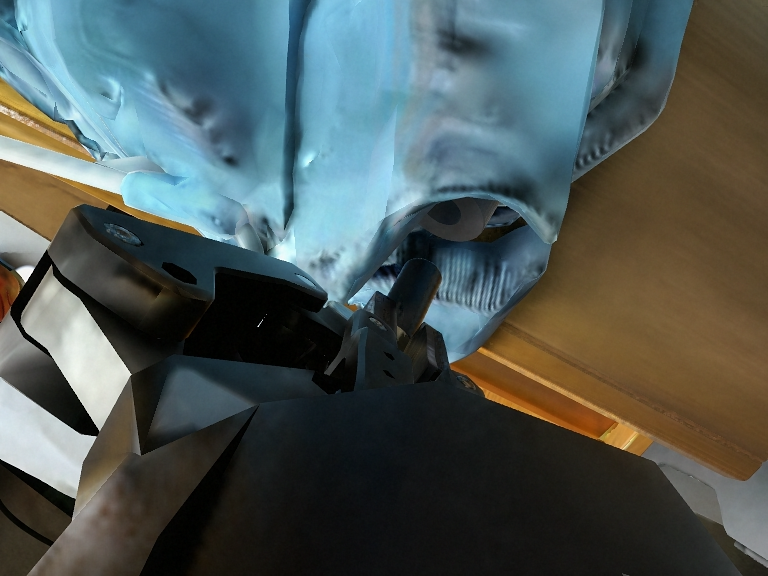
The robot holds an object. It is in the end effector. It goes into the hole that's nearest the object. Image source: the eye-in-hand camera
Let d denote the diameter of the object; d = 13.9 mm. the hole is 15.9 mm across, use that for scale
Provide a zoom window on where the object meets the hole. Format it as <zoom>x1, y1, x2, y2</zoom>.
<zoom>360, 190, 560, 390</zoom>
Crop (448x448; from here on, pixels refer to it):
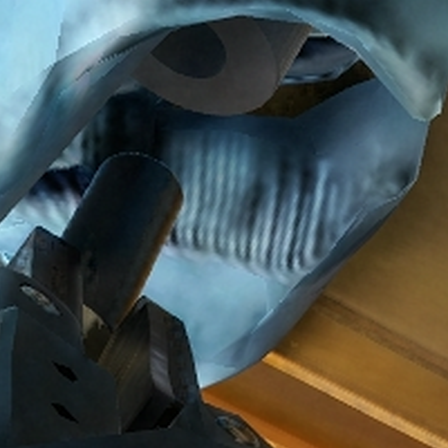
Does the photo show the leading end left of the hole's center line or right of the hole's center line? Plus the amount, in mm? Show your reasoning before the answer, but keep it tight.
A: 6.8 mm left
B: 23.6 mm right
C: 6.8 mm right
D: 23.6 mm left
Leading end at [141, 186], hole at [182, 42]
Gap along the axis ≈ 28.4 mm
Pushed straight in, it lands at [222, 56]
Its miss has a component of 41.9 px right
Scale that way ≈ 6.18 px/mm
Offset = 41.9 / 6.18 = 6.8 mm
Answer: C
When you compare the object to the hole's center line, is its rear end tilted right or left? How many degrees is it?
right, 3°
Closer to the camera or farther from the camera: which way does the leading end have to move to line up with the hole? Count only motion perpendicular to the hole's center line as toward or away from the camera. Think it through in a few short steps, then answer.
Leading end at [141, 186], hole at [182, 42]
Gap along the axis ≈ 28.4 mm
Pushed straight in, it lands at [222, 56]
Its miss has a component of 10.1 px closer to the camera
Scale that way ≈ 3.71 px/mm
Offset = 10.1 / 3.71 = 2.7 mm
Answer: farther
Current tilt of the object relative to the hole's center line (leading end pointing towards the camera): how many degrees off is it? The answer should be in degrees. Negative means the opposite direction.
-15
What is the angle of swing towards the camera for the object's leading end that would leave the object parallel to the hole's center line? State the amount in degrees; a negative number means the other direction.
15
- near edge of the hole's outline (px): [197, 17]
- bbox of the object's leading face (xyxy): [98, 149, 185, 221]
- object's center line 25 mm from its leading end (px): [83, 297]
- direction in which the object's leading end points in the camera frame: [0.37, -0.64, 0.67]
